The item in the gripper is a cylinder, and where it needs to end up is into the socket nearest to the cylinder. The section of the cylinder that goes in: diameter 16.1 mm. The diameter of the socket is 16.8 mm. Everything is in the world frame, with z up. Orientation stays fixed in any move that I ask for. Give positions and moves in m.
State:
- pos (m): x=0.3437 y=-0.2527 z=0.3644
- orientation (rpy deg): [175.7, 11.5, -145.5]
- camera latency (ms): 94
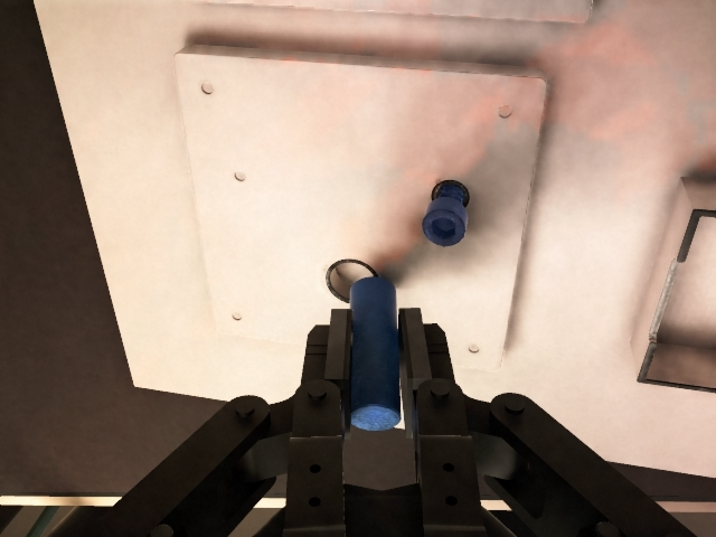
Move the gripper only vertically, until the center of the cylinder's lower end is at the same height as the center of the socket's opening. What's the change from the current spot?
x=0.0000 y=0.0000 z=-0.0057

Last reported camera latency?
94 ms

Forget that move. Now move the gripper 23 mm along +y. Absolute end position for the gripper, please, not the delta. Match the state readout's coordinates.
x=0.3437 y=-0.2297 z=0.3644
